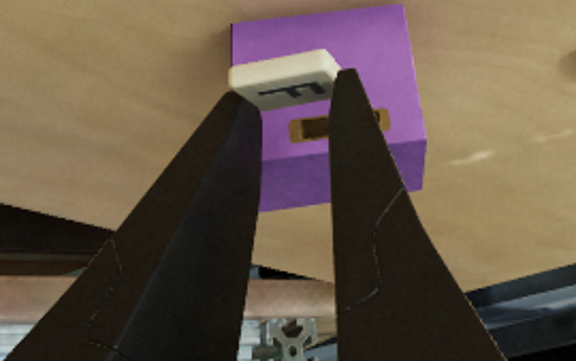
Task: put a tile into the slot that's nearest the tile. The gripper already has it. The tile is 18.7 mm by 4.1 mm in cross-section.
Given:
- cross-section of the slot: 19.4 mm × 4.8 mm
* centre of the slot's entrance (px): (339, 125)
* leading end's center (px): (305, 94)
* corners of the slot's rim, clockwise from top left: (297, 120), (379, 110), (381, 129), (298, 140)
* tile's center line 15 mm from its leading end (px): (282, 73)
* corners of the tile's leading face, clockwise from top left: (260, 93), (349, 76), (352, 96), (261, 113)
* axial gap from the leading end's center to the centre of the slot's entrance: 2.7 cm
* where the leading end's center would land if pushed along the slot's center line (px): (316, 145)
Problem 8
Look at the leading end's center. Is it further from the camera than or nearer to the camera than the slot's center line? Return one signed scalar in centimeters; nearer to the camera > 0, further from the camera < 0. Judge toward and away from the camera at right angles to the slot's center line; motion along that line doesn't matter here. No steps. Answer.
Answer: 0.4
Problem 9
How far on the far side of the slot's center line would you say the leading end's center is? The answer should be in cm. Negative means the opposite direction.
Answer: -0.4
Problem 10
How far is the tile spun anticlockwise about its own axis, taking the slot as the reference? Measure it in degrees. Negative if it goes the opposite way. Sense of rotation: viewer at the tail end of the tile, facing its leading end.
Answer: -1
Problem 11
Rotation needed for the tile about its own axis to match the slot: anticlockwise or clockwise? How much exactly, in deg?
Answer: anticlockwise, 1°
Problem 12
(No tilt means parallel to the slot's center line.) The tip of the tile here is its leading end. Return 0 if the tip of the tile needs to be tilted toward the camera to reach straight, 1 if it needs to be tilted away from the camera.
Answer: 0
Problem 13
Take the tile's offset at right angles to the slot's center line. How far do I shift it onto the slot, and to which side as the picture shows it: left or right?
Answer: 6 mm to the right
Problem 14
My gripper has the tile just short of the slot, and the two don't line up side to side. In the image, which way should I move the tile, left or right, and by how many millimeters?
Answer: Right, 6 mm
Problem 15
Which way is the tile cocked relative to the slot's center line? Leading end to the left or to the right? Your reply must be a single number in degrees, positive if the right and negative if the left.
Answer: 12
